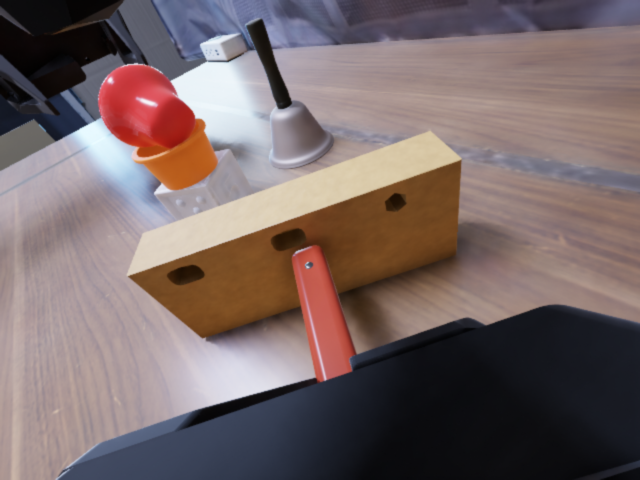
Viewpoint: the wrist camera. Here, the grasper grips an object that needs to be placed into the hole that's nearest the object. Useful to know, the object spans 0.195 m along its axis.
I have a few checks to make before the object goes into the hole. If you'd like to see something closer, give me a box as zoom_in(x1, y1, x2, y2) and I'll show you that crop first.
zoom_in(210, 190, 400, 380)
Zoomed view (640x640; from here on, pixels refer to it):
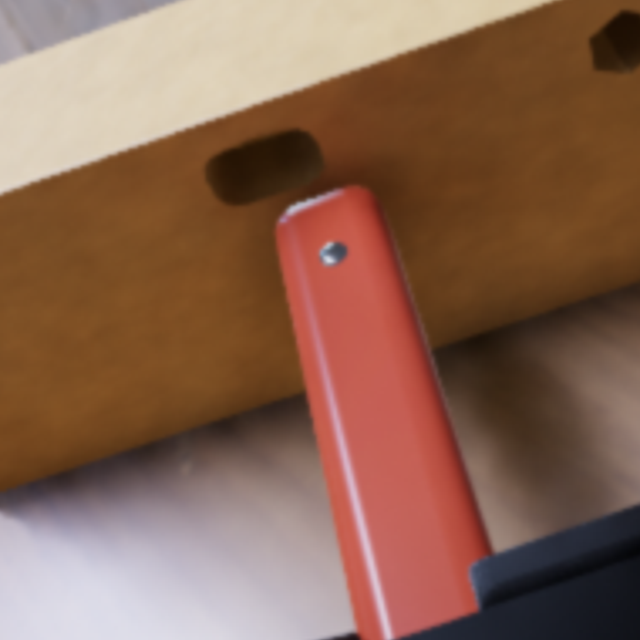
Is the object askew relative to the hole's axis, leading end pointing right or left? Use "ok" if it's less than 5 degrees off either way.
ok
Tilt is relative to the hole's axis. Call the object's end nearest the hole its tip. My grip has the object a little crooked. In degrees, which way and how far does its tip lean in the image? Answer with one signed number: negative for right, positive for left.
2°
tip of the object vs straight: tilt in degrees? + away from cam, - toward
-2°
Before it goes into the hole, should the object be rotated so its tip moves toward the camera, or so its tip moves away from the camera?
It should be rotated so its tip moves away from the camera.
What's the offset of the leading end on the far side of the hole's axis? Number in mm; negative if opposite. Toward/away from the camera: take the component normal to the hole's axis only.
8.4
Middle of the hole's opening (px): (264, 167)
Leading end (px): (326, 208)
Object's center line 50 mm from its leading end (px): (403, 502)
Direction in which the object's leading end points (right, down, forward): [-0.22, -0.68, 0.70]
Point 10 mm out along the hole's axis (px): (271, 213)
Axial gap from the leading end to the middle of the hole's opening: 2.6 mm
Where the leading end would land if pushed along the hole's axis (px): (324, 196)
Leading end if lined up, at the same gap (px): (266, 179)
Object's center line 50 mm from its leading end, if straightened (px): (389, 498)
